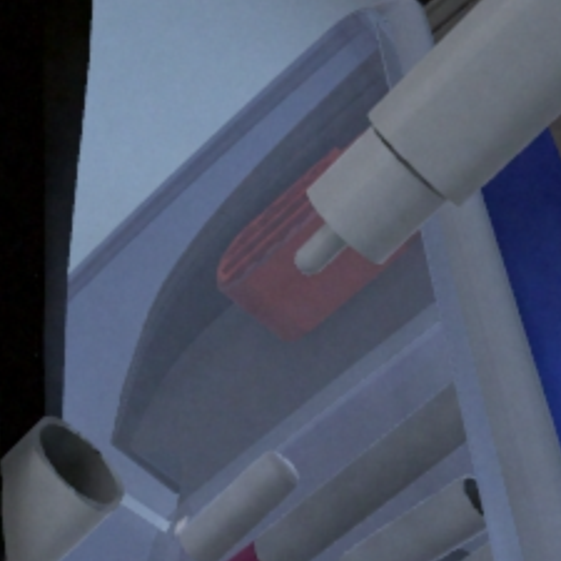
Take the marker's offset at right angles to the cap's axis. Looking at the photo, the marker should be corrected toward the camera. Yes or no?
Yes
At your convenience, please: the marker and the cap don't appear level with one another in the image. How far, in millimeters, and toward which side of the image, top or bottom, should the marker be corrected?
Toward the top, 1.6 mm
